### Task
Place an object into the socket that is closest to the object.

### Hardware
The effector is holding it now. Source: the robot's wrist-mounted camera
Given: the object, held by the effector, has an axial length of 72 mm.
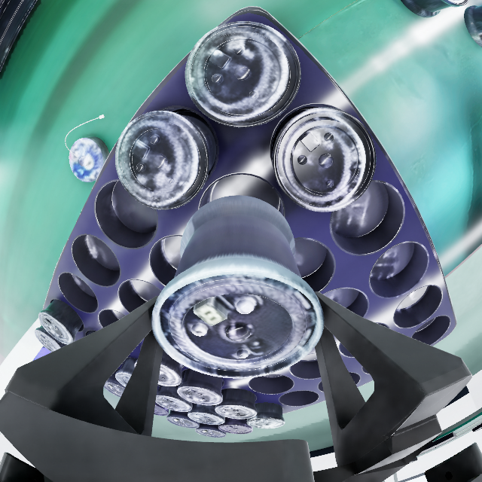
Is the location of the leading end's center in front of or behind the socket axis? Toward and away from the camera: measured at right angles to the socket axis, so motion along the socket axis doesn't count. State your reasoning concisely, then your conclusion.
Leading end at (237, 246), socket at (241, 215)
Gap along the axis ≈ 58.9 mm
Pushed straight in, it lands at (244, 211)
Its miss has a component of 5.0 px toward the viewer
Scale that way ≈ 1.07 px/mm
Offset = 5.0 / 1.07 = 4.7 mm
So: In front

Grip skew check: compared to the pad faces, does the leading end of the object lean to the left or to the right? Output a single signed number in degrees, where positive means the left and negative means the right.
-1

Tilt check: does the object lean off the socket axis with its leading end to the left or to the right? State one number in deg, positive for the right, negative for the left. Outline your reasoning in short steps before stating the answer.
Leading end at (237, 246)
50 mm back along its center line: (237, 301)
If it were straight, that would be at (227, 300)
The difference has a component of 9.9 px to the right
At about 2.11 px/mm, that's 9.9 / 2.11 = 4.7 mm
Its back end leans asin(4.7 / 50) = 5° that way, so its leading end points to the left
So: -5

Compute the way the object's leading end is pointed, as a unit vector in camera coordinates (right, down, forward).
[-0.01, -0.50, 0.86]

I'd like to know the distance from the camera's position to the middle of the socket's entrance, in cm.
21.2 cm

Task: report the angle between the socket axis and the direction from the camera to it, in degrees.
24 degrees
